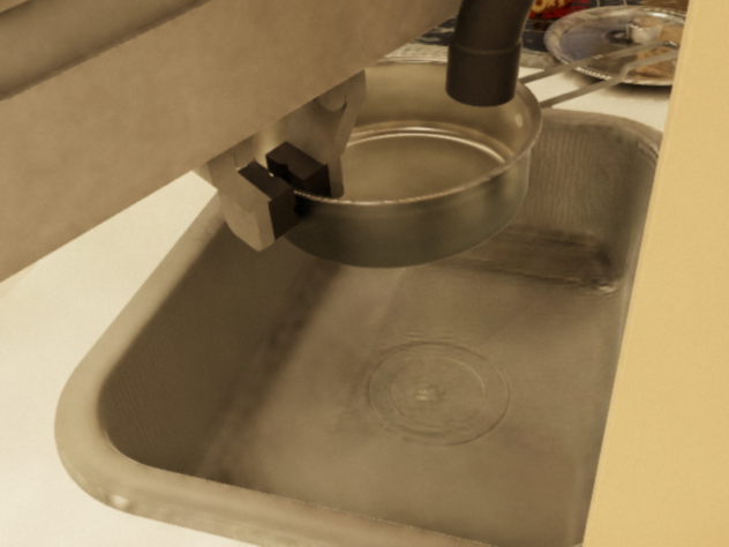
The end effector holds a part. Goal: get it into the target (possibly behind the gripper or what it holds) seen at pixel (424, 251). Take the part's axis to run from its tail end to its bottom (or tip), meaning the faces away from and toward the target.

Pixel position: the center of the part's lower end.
(396, 195)
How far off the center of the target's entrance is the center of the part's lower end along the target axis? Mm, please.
22 mm
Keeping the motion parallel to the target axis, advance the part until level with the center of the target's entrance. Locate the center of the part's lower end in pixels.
(397, 246)
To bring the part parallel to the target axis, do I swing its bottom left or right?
Left
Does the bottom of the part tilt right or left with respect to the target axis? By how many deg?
Right, 3 degrees
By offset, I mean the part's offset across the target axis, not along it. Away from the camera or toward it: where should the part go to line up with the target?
Toward it
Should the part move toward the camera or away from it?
toward
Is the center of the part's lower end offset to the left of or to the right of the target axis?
Left
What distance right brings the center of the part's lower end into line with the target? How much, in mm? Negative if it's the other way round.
+10
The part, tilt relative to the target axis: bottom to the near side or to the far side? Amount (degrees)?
Far side, 1 degree
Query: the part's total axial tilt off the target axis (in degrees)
4 degrees
